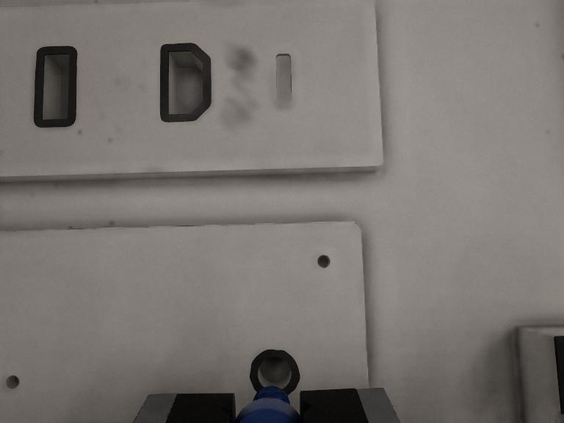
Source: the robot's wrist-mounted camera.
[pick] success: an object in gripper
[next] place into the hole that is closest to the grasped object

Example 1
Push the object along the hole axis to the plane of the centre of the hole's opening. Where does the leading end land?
[273, 382]
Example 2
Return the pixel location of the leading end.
[271, 404]
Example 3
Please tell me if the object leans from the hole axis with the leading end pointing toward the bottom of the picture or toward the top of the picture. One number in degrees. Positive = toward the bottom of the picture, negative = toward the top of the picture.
+1
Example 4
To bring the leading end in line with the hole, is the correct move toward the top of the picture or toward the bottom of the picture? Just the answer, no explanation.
Up
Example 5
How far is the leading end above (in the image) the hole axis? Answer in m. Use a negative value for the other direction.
-0.002
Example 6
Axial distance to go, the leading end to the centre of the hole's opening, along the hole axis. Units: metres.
Unclear from nearly end-on: roughly 0.010 to 0.024 m. A look from the side would help.
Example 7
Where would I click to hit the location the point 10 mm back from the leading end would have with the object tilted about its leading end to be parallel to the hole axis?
[269, 418]
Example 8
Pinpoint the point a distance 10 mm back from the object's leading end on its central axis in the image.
[270, 417]
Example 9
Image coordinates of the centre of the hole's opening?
[274, 374]
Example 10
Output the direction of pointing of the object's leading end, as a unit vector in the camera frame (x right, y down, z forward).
[0.00, 0.14, 0.99]
